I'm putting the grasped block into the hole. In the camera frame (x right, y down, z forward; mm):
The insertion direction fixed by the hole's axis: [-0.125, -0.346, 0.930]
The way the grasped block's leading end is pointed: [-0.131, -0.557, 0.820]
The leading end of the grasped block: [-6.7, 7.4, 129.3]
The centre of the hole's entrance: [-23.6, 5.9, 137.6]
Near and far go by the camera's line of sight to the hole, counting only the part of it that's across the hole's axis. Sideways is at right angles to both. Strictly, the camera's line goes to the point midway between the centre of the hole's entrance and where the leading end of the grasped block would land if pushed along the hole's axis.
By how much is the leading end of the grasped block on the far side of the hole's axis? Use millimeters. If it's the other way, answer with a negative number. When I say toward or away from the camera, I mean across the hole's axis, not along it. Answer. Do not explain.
-1.4
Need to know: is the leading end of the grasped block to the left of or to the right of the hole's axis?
right
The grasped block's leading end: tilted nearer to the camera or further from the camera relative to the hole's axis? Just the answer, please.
nearer
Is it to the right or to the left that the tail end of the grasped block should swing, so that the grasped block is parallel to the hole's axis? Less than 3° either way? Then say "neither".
neither
